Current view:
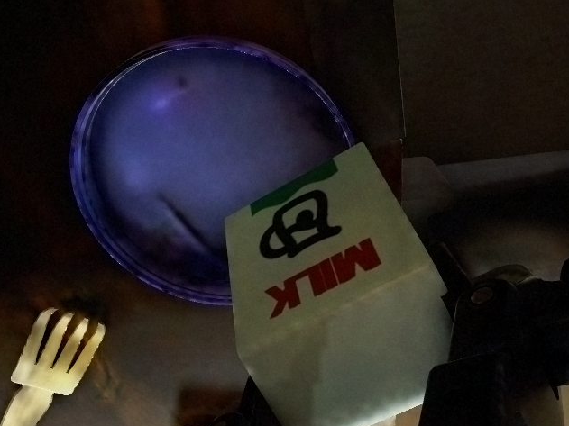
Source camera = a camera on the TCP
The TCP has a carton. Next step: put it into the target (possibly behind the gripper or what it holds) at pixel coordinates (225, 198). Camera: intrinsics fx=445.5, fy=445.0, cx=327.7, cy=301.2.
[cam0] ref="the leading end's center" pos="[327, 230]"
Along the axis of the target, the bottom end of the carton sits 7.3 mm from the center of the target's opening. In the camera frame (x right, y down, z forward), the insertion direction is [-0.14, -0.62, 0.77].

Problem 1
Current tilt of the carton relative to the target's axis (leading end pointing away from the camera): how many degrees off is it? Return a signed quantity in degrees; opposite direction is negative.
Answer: -9
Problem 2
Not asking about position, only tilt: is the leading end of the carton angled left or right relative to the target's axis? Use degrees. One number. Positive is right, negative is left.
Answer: -3
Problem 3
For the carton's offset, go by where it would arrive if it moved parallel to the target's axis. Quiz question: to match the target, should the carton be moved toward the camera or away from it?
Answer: Toward it
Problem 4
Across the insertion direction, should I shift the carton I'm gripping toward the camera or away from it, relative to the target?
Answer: I should shift it toward the camera.
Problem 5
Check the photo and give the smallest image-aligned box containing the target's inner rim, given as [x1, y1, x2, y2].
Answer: [74, 49, 358, 302]
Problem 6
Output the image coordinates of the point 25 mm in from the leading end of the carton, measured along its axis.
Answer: [342, 280]
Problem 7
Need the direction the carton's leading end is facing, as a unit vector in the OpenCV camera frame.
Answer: [-0.20, -0.73, 0.66]
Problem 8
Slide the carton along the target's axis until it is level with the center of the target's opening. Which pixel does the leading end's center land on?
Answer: [324, 220]
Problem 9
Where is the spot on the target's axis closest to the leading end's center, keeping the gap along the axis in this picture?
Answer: [224, 208]
